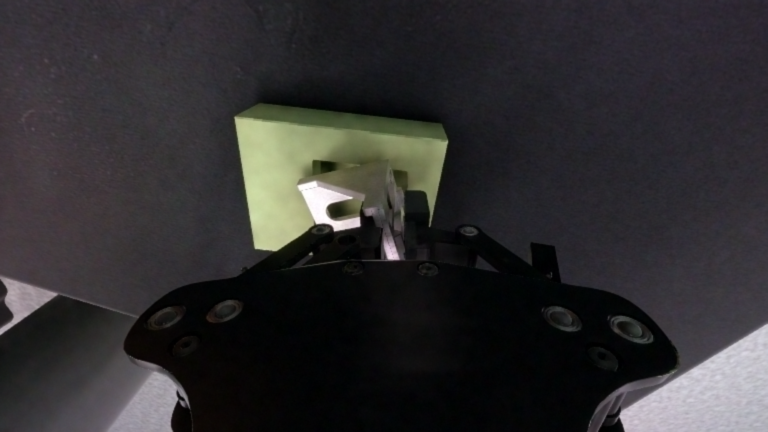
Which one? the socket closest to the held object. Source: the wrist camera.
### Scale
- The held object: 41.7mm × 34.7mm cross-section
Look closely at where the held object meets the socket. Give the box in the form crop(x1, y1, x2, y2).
crop(270, 110, 460, 300)
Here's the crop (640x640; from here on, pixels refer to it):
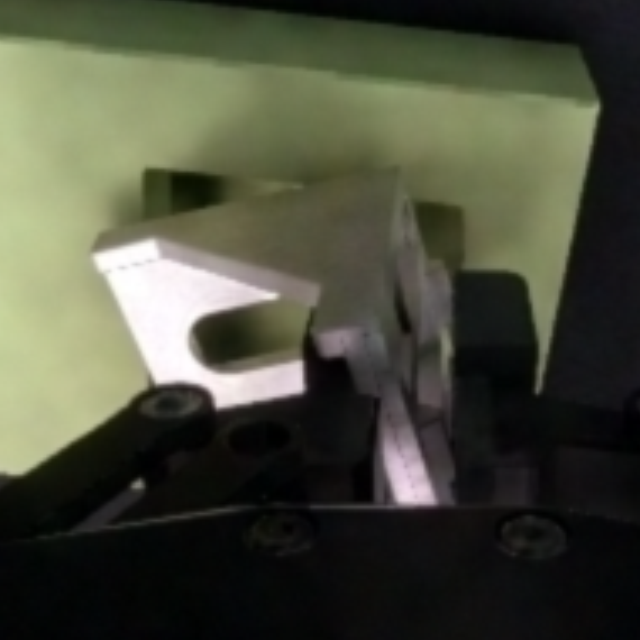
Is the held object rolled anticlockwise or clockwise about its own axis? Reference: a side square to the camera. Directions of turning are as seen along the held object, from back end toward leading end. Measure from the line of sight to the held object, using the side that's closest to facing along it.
Anticlockwise
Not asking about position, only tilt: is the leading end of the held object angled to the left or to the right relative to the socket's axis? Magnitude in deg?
0°
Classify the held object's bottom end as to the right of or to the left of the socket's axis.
Left
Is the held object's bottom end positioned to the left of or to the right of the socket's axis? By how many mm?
Left, 1 mm
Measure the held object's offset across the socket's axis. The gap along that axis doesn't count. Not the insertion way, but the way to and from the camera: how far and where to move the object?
1 mm farther from the camera
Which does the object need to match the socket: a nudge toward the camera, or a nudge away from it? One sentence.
It needs a nudge away from the camera.
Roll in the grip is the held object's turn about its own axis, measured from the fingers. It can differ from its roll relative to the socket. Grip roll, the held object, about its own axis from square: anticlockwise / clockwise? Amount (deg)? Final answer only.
Anticlockwise, 14°
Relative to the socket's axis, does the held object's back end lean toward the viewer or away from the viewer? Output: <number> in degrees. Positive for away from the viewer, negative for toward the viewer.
0
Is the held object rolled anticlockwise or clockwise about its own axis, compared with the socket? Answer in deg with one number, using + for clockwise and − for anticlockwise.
-21
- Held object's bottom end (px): [294, 306]
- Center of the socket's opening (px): [303, 310]
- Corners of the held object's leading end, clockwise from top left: [158, 309], [417, 249], [432, 302], [180, 358]
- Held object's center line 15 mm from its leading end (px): [278, 366]
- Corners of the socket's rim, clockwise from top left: [141, 166], [481, 204], [445, 436], [147, 403]
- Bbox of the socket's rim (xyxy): [141, 166, 481, 436]
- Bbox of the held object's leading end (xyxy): [158, 249, 432, 358]
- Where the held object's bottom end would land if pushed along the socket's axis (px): [296, 298]
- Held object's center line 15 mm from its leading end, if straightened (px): [278, 365]
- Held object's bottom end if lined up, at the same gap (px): [301, 317]
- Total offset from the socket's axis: 2 mm
